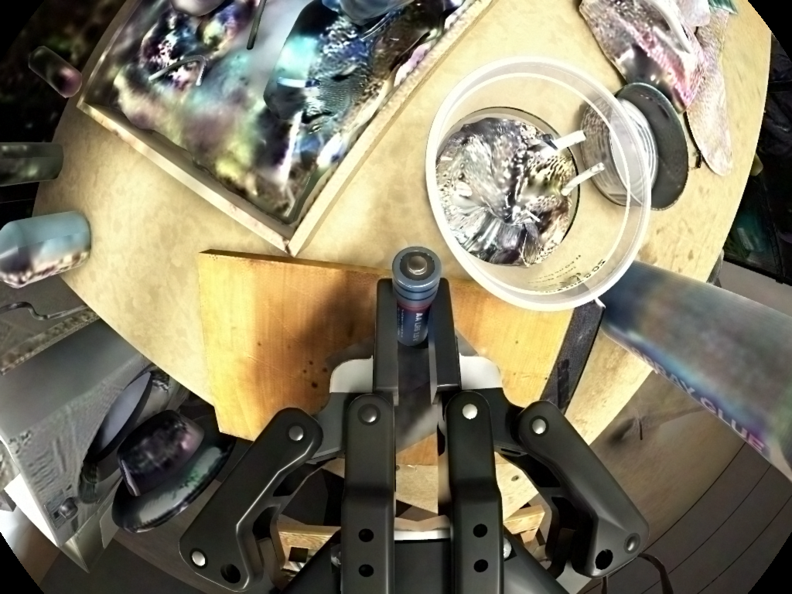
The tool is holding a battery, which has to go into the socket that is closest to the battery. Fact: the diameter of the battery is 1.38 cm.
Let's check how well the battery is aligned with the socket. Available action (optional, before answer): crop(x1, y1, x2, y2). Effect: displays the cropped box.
crop(300, 200, 490, 390)
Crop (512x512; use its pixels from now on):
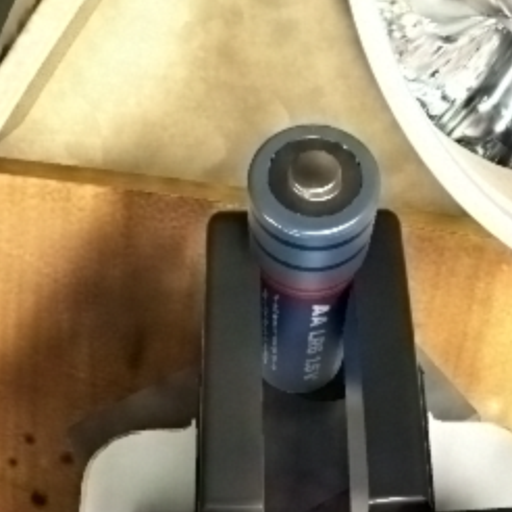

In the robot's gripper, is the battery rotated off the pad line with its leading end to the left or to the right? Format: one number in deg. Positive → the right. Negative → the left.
0

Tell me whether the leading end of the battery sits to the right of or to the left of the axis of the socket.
left

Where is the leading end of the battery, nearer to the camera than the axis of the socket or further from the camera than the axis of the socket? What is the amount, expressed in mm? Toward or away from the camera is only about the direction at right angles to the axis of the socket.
1.6 mm further

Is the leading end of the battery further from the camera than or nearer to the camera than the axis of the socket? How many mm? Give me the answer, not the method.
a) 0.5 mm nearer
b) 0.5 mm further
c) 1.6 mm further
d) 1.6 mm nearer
c

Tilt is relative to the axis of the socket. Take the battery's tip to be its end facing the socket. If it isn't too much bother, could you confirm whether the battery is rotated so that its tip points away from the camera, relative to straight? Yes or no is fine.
Yes

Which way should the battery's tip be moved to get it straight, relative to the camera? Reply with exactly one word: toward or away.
toward

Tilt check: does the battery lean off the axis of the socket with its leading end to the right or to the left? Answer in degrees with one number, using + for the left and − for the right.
8

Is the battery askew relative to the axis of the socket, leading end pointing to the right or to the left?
left

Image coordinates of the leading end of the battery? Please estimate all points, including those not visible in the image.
[297, 351]

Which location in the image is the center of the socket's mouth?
[328, 362]

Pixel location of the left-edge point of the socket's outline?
[281, 374]

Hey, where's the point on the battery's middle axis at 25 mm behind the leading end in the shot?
[304, 280]

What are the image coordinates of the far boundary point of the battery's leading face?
[290, 311]

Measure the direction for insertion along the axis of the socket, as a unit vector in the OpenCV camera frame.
[0.20, 0.71, 0.67]

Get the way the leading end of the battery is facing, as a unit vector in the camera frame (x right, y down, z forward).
[0.01, 0.46, 0.89]

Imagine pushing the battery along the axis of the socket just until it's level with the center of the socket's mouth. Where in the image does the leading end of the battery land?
[300, 361]

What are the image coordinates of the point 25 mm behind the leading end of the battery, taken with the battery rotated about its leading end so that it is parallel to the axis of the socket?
[266, 231]
